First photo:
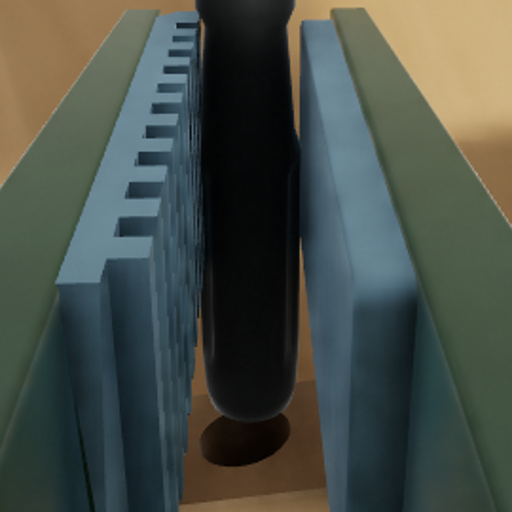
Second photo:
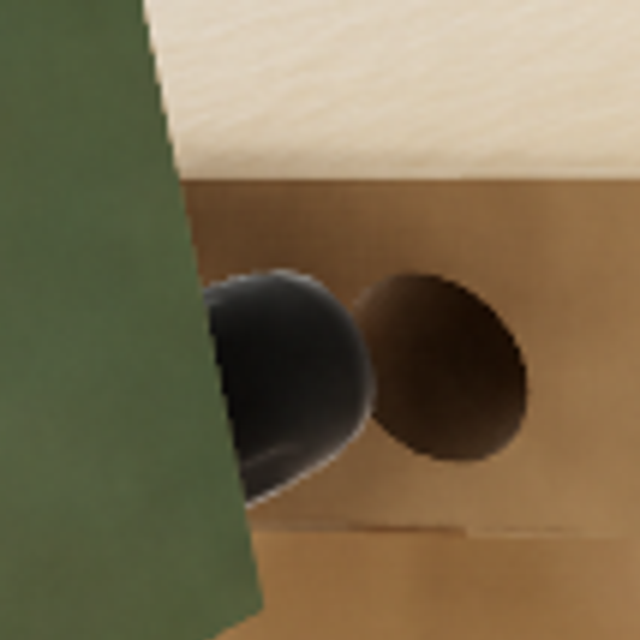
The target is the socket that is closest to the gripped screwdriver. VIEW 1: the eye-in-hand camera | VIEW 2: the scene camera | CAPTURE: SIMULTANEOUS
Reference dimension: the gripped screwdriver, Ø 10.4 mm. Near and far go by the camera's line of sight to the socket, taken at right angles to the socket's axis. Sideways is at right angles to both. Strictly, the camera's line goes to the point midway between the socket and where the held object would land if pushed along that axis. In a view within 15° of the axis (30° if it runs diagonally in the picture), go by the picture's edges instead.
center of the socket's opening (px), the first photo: (244, 435)
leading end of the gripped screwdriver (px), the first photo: (251, 398)
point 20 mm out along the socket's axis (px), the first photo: (213, 281)
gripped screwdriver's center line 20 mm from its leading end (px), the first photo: (248, 244)
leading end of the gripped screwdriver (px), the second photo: (315, 356)
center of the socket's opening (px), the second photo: (435, 370)
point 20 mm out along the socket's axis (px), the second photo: (259, 551)
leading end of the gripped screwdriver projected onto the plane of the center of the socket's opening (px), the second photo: (378, 297)
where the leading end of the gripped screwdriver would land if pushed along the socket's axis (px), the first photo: (262, 455)
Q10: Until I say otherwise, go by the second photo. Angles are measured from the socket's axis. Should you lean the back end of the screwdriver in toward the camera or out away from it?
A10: toward
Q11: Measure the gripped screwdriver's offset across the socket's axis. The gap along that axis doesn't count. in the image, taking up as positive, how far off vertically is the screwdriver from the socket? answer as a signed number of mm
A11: +4.8 mm
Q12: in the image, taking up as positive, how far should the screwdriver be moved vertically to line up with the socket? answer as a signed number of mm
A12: -4.8 mm
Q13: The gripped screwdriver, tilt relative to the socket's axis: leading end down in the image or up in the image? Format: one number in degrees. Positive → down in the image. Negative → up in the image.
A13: 13
